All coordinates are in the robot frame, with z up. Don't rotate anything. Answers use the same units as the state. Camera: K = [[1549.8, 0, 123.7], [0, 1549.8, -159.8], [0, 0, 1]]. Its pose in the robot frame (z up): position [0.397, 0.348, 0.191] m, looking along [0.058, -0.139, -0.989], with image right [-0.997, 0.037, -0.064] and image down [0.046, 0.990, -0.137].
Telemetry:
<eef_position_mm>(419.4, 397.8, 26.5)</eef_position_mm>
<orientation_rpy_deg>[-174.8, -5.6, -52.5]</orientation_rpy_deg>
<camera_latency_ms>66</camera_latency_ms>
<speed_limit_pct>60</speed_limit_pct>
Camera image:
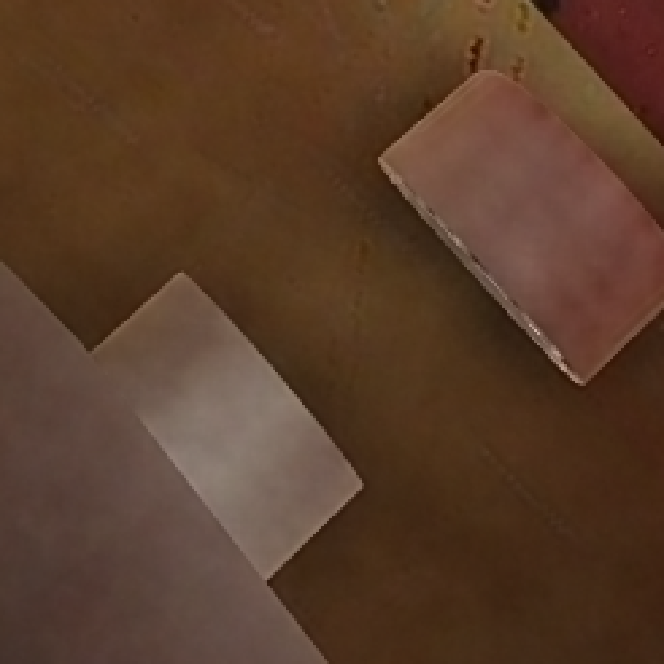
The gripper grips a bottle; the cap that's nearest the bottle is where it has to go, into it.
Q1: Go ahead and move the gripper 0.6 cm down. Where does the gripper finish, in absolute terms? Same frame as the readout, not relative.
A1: (419.4, 397.8, 20.5)
